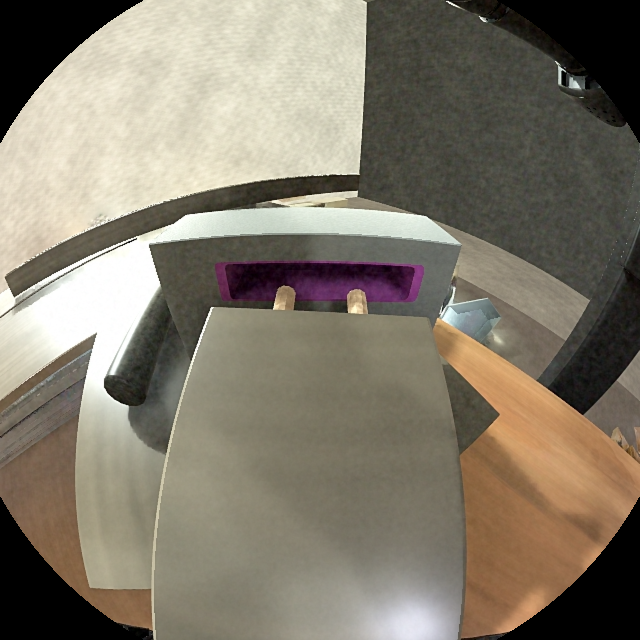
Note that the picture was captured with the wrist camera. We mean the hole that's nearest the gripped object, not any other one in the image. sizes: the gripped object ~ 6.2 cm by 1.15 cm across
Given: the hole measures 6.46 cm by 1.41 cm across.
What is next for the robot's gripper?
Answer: Tilt the gripped object's rear end 4° right and 11° closer to the camera, pivoting on its leading end. Then slide it straight in.
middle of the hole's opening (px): (321, 281)
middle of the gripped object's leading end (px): (321, 292)
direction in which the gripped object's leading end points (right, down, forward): [0.03, -0.77, 0.64]
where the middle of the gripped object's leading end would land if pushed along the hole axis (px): (320, 281)
